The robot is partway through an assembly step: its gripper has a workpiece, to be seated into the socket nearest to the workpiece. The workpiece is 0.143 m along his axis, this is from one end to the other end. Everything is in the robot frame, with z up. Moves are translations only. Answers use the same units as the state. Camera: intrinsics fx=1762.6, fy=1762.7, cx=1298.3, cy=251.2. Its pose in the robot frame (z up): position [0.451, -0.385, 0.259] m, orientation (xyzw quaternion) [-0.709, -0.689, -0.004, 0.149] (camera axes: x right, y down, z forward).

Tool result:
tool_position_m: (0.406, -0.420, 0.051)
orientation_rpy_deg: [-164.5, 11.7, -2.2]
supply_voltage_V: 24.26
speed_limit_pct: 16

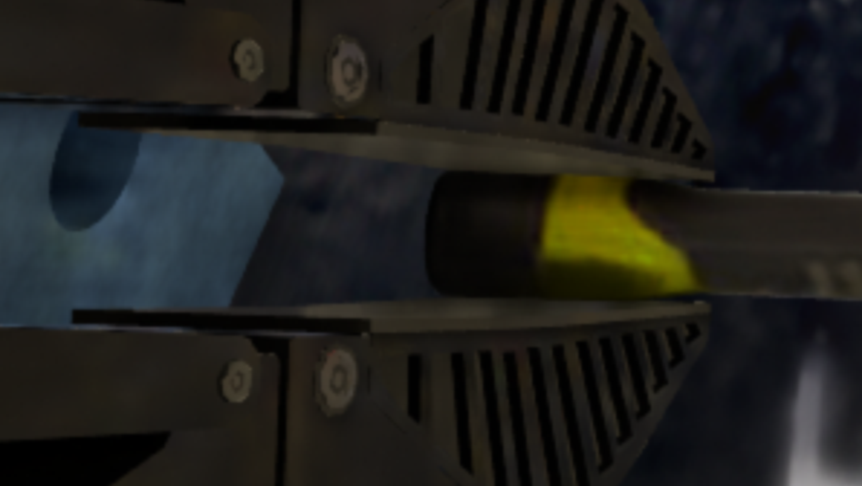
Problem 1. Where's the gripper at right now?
(0.406, -0.420, 0.051)
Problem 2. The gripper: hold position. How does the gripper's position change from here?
(0.000, 0.000, 0.000)
